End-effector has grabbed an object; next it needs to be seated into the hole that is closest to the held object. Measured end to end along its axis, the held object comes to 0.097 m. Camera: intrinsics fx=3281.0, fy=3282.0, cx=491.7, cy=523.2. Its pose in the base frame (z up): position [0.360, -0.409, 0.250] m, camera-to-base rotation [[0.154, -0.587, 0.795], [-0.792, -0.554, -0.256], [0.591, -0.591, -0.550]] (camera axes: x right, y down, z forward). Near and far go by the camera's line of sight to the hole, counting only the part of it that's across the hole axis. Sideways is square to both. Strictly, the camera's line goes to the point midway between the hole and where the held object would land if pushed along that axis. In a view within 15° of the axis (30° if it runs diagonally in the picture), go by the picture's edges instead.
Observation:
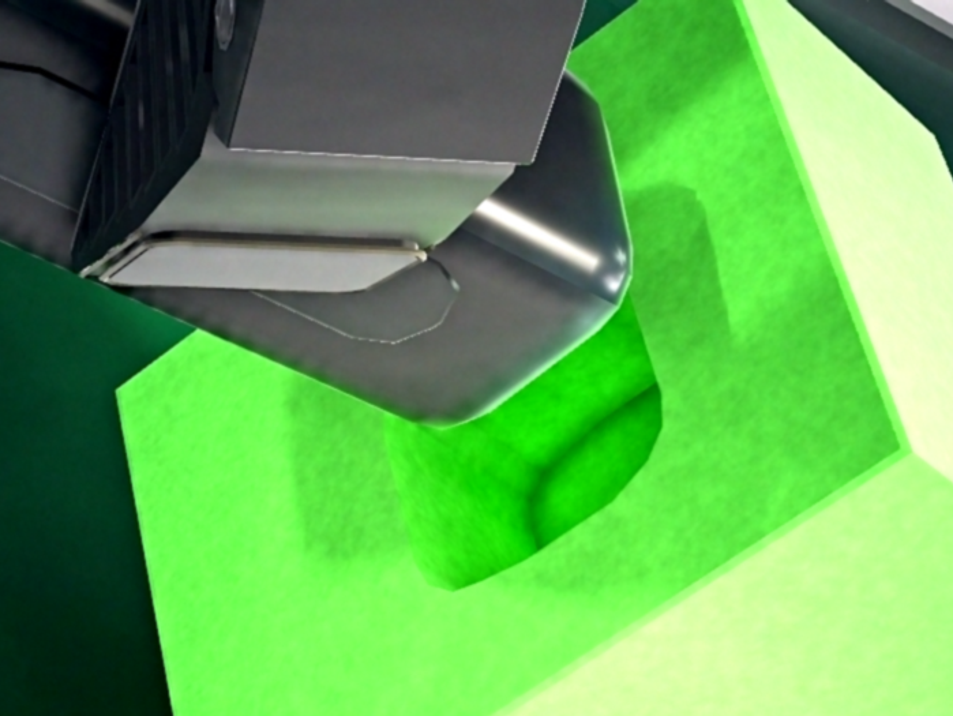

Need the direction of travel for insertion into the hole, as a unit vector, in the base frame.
[0.41, -0.88, -0.25]
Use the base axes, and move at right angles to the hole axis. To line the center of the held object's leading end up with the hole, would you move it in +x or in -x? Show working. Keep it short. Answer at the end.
Move down in the image ≈ 13.4 mm, along [-0.53, -0.01, -0.85]
Move away from the camera ≈ 7.2 mm, along [0.75, 0.47, -0.47]
x: 13.4 × -0.53 + 7.2 × 0.75 = -1.7 mm
Answer: -x
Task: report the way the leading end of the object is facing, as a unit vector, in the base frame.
[0.42, -0.90, -0.10]
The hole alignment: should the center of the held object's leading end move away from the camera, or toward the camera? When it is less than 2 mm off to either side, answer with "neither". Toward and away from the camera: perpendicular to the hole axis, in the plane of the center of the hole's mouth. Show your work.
Leading end at (532, 268), hole at (517, 415)
Gap along the axis ≈ 16.7 mm
Pushed straight in, it lands at (628, 339)
Its miss has a component of 46.4 px toward the camera
Scale that way ≈ 6.42 px/mm
Offset = 46.4 / 6.42 = 7.2 mm
Answer: Away
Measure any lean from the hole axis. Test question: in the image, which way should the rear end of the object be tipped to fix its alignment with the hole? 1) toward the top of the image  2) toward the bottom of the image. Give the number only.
1
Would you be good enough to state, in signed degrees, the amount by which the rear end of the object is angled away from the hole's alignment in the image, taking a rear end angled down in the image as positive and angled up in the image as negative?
+8°
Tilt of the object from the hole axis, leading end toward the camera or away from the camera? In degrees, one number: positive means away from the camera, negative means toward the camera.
-4
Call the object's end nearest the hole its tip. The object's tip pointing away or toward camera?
toward
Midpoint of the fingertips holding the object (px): (191, 130)
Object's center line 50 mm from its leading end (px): (144, 74)
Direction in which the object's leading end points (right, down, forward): [0.72, 0.31, 0.62]
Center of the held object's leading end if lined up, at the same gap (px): (419, 348)
